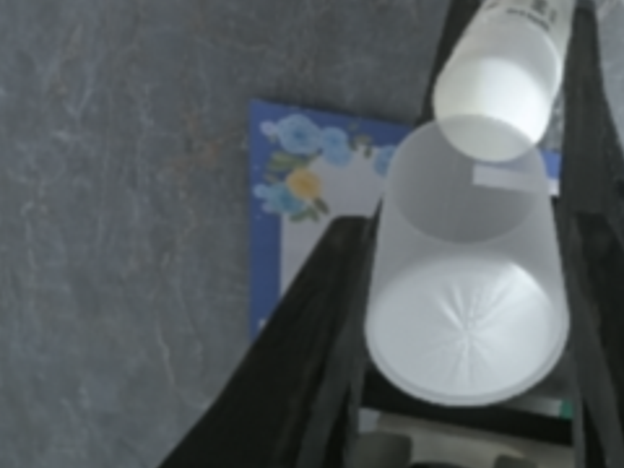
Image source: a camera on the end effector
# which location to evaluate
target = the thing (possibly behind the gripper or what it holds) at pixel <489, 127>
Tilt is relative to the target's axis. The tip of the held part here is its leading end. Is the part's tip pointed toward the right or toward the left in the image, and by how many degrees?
Toward the left, 11°
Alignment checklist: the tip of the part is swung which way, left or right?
left
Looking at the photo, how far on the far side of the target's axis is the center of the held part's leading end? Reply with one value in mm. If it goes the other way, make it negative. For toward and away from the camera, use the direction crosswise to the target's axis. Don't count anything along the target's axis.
-5.3
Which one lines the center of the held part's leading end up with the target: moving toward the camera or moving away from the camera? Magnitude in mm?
Away, 5.3 mm
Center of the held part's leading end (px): (466, 182)
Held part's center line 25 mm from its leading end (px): (467, 316)
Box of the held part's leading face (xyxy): [386, 113, 546, 246]
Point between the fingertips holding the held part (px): (468, 260)
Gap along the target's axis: 22.8 mm
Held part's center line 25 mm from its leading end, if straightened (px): (428, 313)
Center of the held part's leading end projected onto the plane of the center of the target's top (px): (490, 103)
